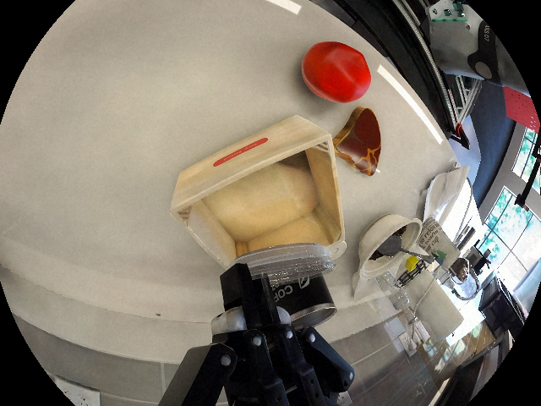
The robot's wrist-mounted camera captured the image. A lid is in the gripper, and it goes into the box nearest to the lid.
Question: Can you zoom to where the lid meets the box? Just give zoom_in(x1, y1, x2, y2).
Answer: zoom_in(120, 60, 440, 380)
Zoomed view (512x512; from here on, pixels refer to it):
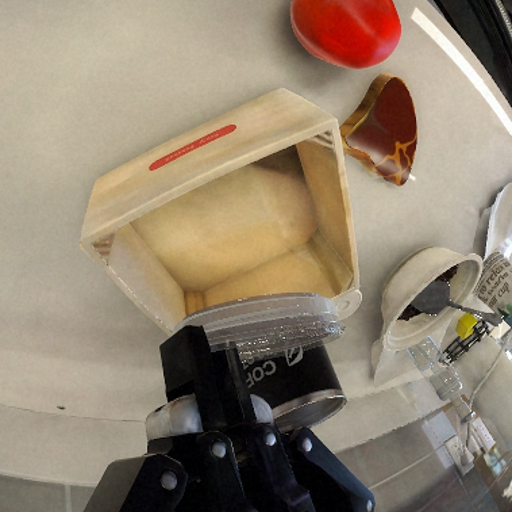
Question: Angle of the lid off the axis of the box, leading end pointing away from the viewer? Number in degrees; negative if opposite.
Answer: -23
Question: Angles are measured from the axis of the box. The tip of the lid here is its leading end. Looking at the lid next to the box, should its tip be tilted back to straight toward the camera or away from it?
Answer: Its tip should be tilted back away from the camera.
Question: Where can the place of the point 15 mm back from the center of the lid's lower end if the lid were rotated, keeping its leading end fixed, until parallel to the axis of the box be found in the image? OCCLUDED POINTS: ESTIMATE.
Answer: (263, 342)
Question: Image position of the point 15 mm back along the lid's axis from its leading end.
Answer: (258, 347)
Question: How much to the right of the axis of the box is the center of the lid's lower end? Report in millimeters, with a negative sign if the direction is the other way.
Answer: -7.0
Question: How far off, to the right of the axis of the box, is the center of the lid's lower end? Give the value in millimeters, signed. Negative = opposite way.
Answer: -7.0
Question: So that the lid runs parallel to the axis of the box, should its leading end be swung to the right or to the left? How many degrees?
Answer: left, 11°
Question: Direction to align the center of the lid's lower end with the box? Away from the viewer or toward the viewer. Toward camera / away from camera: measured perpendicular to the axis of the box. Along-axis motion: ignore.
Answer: away
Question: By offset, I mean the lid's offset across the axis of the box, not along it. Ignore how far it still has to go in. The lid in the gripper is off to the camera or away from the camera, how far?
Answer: To the camera, 6.6 mm.
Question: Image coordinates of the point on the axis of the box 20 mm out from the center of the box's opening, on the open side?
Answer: (261, 297)
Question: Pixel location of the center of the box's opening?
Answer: (250, 271)
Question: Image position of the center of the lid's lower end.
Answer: (253, 316)
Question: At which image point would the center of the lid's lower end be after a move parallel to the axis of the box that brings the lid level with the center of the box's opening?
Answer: (235, 268)
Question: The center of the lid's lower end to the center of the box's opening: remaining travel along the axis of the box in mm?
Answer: 34.2 mm
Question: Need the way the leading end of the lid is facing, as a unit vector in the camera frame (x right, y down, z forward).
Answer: [-0.15, -0.86, 0.48]
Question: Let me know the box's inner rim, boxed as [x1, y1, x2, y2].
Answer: [89, 128, 355, 358]
